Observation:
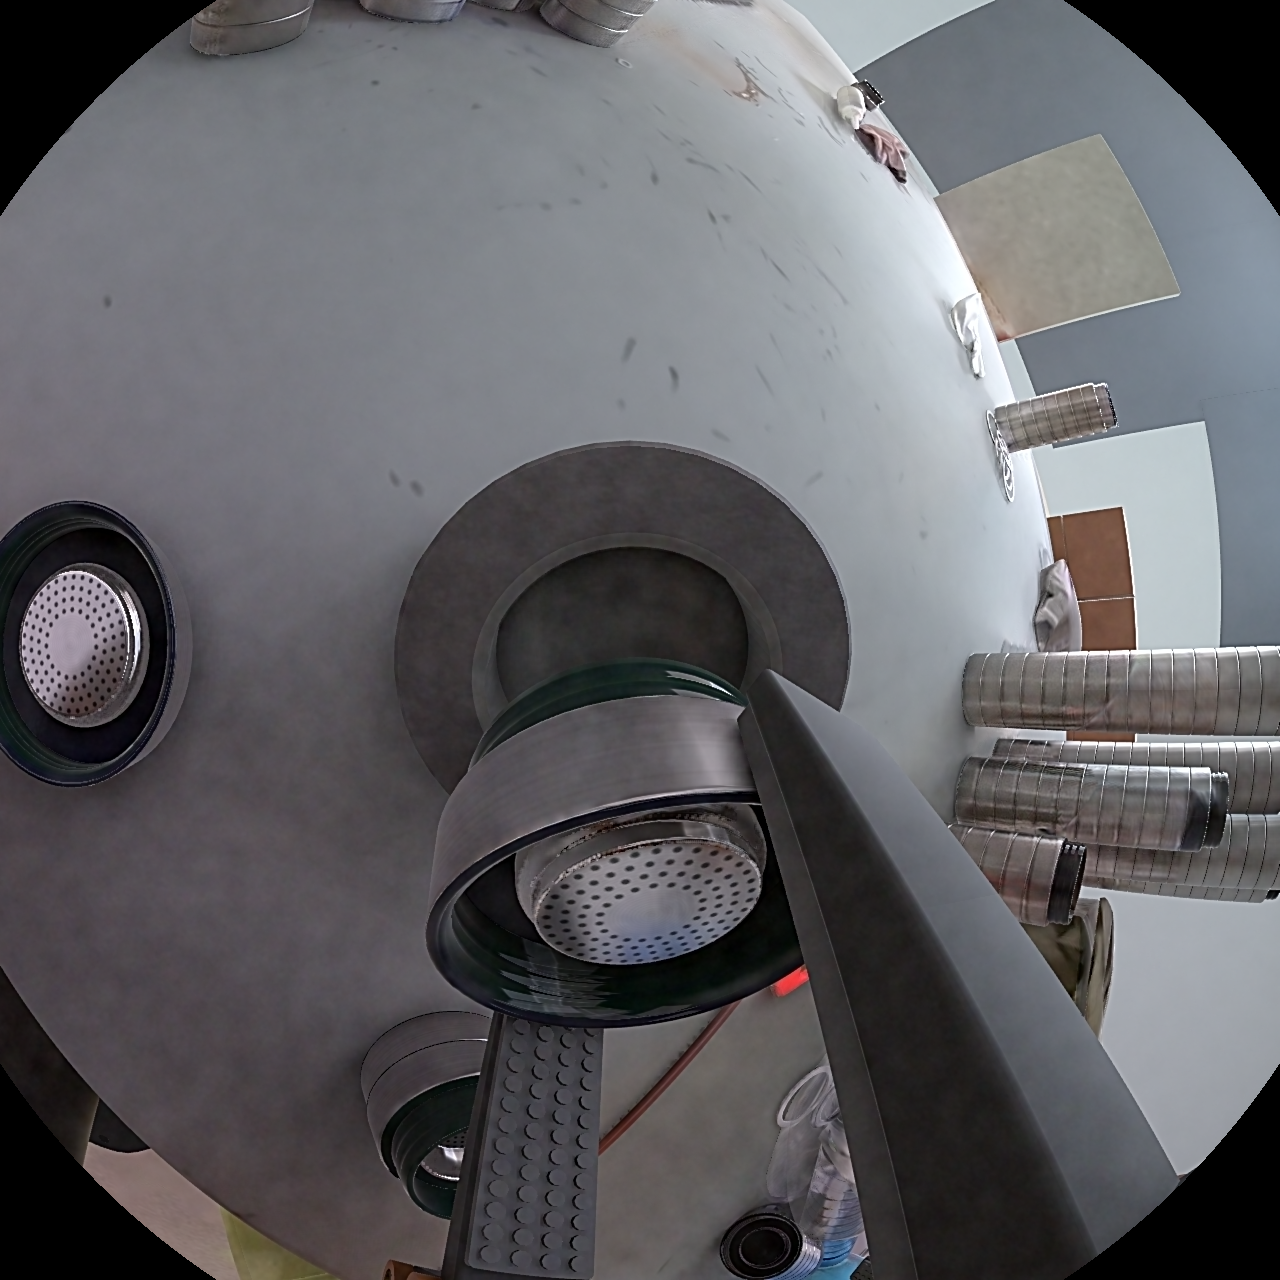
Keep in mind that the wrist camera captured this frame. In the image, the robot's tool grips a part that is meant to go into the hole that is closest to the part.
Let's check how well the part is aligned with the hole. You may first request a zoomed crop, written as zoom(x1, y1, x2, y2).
zoom(330, 360, 1070, 1100)
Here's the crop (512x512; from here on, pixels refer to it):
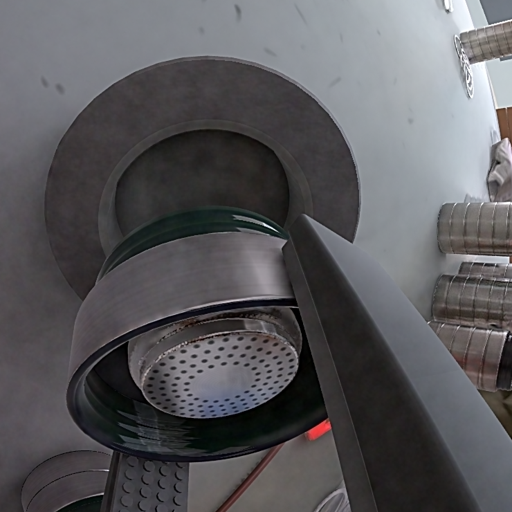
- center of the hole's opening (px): (208, 229)
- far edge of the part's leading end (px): (213, 354)
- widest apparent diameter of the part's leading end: 206 px
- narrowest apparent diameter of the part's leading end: 149 px
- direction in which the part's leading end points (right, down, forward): [-0.17, -0.47, 0.87]
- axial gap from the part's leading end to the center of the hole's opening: 14.8 mm
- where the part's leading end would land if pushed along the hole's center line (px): (199, 267)
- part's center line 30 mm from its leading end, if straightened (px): (213, 374)

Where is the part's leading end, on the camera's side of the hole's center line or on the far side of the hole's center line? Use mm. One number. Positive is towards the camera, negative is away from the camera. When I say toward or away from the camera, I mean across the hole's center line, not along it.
-12.9

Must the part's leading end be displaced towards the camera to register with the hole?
yes

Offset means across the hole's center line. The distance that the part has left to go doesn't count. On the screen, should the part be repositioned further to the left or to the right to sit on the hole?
It should be repositioned further to the right.

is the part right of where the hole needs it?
no

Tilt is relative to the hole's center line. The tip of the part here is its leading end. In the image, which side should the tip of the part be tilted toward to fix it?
Right

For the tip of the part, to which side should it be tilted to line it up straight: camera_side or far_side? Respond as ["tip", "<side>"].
["tip", "far_side"]

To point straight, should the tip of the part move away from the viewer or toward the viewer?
away
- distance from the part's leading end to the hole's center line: 13.7 mm
